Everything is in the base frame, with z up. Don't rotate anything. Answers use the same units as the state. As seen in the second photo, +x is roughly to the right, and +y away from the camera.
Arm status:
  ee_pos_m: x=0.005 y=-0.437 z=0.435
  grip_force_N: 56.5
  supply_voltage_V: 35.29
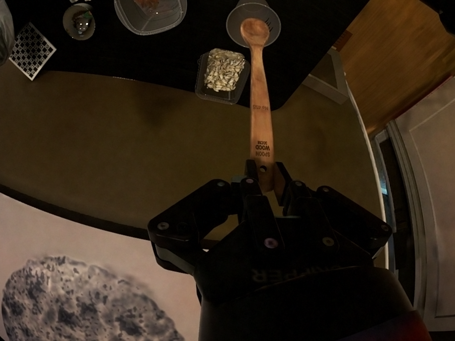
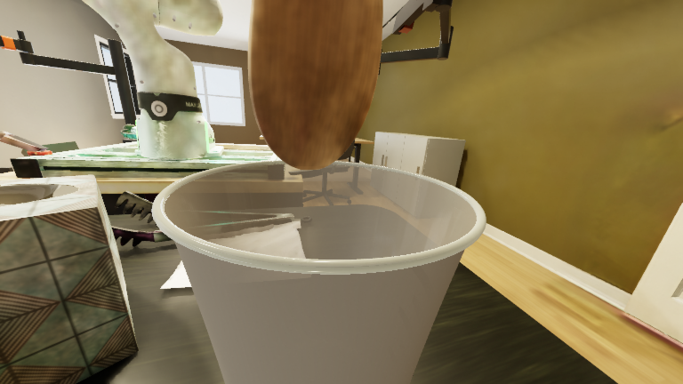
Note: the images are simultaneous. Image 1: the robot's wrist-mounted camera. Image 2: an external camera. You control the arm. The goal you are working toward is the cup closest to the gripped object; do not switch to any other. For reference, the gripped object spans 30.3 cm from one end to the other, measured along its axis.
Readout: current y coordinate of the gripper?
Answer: -0.437
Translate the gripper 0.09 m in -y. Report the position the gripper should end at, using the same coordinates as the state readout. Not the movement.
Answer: x=0.005 y=-0.527 z=0.435
